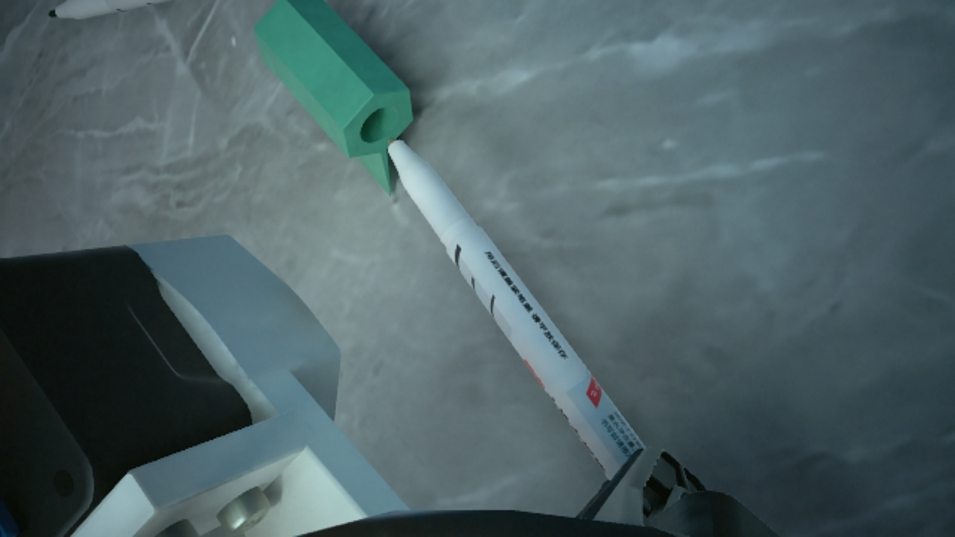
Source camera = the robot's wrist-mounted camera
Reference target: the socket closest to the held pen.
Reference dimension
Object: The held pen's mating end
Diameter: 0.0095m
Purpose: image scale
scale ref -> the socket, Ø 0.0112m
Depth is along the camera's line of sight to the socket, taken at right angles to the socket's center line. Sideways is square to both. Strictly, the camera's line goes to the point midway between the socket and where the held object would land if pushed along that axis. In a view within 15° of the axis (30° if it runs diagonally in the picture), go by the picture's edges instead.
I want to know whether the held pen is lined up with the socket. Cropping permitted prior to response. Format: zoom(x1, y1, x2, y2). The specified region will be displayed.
zoom(340, 60, 530, 250)
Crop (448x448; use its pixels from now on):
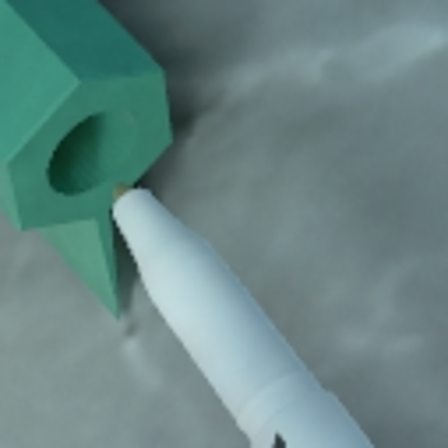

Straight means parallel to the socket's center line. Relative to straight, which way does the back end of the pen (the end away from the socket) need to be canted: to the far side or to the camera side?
Camera side

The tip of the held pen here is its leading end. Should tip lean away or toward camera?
away

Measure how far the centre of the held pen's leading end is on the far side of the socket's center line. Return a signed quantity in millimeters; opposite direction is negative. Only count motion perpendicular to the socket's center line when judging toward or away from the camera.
-2.7

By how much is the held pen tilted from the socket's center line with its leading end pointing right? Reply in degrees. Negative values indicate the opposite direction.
+6

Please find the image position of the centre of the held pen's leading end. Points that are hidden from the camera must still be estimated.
x=117, y=185

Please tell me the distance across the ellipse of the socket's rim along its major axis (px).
108

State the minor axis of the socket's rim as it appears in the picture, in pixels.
61

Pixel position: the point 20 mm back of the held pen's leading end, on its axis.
x=224, y=330

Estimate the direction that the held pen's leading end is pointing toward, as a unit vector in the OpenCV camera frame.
[-0.55, -0.76, 0.34]

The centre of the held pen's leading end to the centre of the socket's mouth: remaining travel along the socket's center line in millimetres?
6.9 mm

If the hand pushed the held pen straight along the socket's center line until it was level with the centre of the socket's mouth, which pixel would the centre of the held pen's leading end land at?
x=79, y=144

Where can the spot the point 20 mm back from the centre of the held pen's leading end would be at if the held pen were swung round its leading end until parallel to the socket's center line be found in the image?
x=233, y=311

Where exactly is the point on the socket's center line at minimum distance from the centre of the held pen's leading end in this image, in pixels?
x=130, y=193

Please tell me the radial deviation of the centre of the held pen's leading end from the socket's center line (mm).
2.7
